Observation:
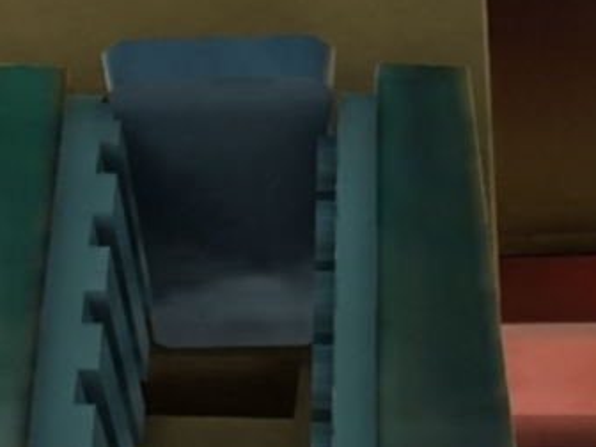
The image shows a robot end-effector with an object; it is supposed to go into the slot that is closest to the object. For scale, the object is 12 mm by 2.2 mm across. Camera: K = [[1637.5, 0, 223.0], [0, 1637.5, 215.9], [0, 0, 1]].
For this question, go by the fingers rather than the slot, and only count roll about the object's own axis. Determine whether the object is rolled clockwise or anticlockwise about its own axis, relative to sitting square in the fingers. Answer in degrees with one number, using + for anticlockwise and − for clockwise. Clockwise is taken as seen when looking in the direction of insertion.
3

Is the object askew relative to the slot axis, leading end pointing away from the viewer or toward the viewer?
Away

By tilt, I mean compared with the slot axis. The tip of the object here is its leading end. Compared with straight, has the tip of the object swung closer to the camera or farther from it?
farther

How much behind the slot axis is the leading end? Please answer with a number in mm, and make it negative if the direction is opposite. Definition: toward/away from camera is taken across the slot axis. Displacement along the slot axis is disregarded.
1.5

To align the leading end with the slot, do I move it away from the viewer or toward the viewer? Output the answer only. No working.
Toward

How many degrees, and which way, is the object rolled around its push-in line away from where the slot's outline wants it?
3° counterclockwise.

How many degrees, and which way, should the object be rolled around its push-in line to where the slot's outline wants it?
3° clockwise.

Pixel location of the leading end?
(237,333)

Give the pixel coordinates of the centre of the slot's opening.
(199,386)

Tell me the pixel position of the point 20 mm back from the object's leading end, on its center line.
(227,193)

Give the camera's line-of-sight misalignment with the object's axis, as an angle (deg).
24

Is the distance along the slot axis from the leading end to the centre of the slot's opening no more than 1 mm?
No

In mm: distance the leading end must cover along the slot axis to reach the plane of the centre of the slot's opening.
4.7 mm

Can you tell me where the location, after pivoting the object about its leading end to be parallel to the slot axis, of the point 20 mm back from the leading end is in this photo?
(226,185)

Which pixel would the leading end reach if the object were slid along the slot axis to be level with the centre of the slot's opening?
(239,362)

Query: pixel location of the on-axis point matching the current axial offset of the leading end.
(195,357)

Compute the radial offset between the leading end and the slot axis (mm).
3.4

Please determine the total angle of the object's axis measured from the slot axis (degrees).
2
